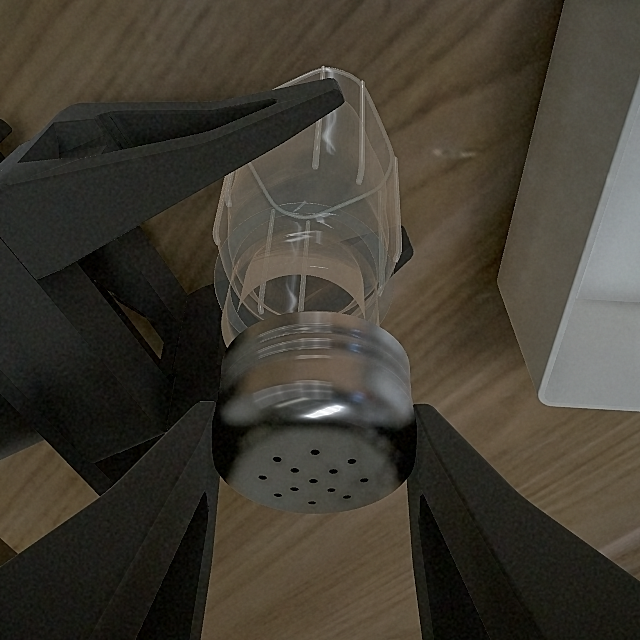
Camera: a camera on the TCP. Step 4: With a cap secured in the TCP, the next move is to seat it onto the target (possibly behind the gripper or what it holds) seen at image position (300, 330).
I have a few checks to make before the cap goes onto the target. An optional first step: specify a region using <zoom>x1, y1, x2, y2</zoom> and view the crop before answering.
<zoom>180, 200, 540, 560</zoom>
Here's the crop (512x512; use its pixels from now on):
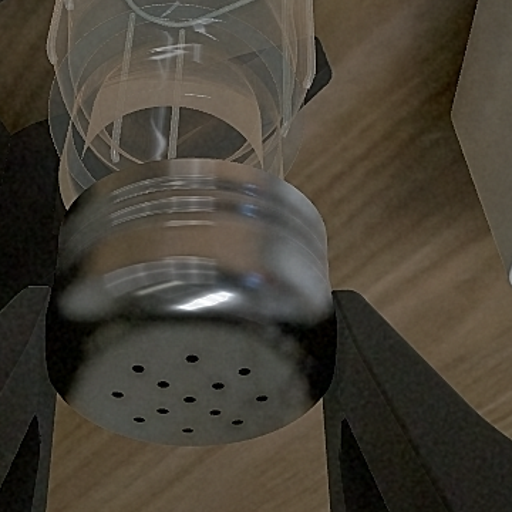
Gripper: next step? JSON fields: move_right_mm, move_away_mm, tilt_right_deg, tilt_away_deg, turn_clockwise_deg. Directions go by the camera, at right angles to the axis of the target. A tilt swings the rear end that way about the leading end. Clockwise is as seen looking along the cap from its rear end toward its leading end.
{"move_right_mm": -3.3, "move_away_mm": -1.5, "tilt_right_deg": -2, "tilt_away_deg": -13, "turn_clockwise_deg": 0}
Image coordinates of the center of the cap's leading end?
[193, 246]
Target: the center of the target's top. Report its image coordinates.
[171, 185]
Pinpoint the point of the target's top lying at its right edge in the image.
[284, 193]
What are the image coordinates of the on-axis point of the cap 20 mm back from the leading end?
[190, 389]
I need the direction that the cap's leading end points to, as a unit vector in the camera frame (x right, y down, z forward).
[0.01, -0.74, 0.67]
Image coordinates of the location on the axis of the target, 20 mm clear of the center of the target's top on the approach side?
[162, 286]
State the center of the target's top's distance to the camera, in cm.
13.0 cm
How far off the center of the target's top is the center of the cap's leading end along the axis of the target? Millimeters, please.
10.7 mm
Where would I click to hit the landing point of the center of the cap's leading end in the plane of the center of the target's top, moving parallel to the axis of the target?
[195, 196]
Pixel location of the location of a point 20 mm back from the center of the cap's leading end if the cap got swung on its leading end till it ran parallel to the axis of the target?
[187, 364]
